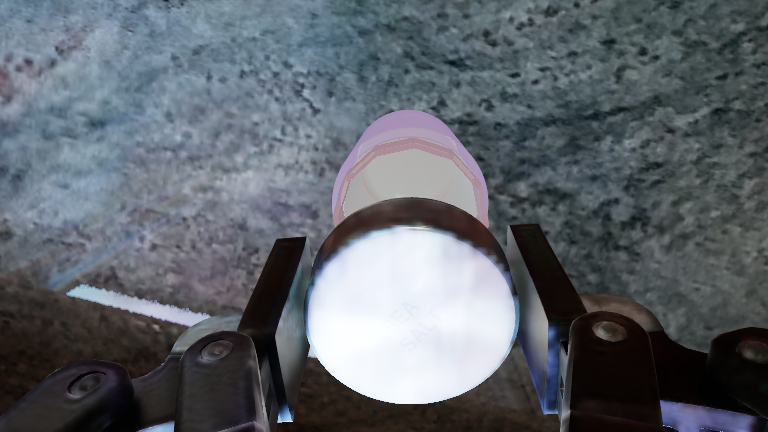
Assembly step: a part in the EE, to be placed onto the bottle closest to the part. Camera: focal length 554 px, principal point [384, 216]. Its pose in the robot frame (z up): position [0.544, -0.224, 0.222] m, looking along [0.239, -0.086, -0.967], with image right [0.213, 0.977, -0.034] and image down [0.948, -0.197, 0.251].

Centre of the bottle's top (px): [410, 221]
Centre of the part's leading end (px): [410, 287]
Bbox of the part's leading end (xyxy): [312, 196, 509, 365]
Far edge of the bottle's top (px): [413, 293]
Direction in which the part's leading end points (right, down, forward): [0.03, -0.42, 0.91]
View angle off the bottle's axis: 15 degrees
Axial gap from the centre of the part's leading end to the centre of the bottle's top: 15.0 mm
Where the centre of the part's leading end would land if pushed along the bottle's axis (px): [409, 264]

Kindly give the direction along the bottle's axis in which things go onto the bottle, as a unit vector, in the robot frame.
[0.00, 0.00, -1.00]

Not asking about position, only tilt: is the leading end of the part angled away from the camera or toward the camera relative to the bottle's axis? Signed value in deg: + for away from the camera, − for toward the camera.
-10

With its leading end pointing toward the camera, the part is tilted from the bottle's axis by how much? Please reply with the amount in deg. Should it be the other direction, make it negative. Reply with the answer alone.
10

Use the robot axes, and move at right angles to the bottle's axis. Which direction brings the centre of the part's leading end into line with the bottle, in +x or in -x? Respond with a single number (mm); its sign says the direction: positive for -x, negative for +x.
11.1

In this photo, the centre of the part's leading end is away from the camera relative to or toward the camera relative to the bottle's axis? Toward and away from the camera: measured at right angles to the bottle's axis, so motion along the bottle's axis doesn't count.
Away

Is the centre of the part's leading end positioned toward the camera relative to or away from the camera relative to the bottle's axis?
Away

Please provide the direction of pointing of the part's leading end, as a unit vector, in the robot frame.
[-0.17, 0.04, -0.98]

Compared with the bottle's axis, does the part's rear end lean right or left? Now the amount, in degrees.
0 degrees

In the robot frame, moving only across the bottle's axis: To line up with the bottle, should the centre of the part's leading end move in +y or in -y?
+y
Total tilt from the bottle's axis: 10 degrees
